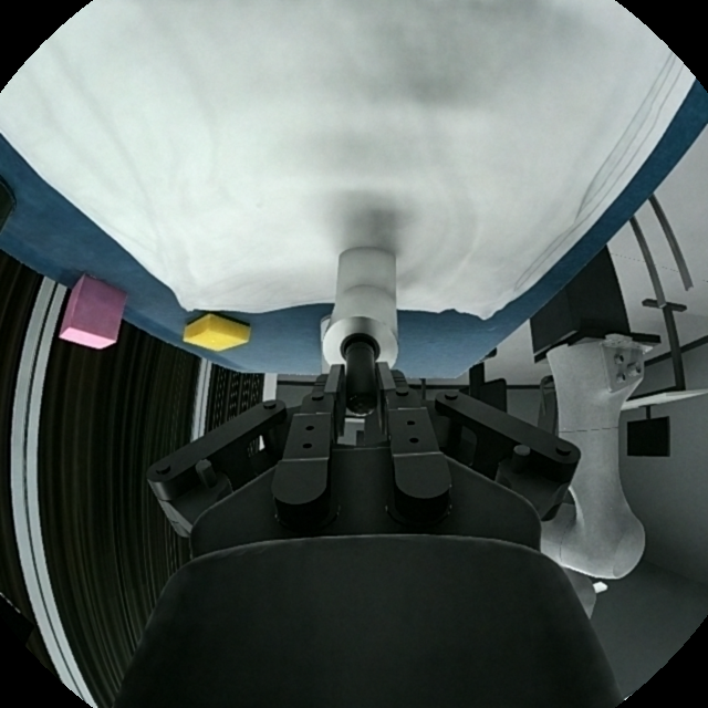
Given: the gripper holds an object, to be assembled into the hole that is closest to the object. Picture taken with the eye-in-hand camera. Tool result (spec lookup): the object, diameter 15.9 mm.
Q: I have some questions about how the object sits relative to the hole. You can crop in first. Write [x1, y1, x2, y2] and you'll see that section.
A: [300, 300, 420, 420]
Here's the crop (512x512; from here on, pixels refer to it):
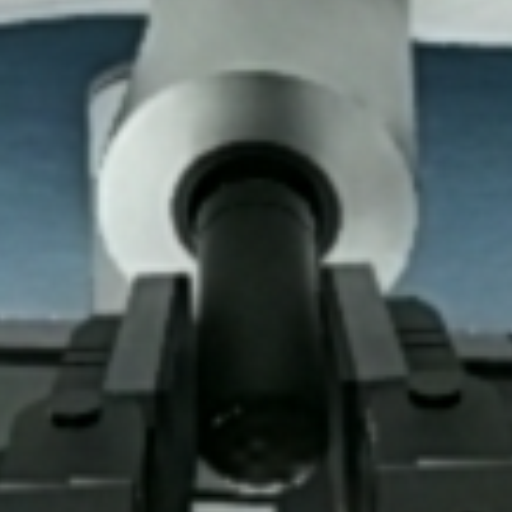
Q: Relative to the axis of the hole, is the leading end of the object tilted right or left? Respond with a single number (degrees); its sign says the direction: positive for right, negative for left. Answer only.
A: -6
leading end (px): [254, 228]
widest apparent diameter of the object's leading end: 117 px
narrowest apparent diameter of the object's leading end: 98 px
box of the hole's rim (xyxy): [187, 155, 324, 271]
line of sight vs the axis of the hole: 33°
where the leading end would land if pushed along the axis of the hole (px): [256, 212]
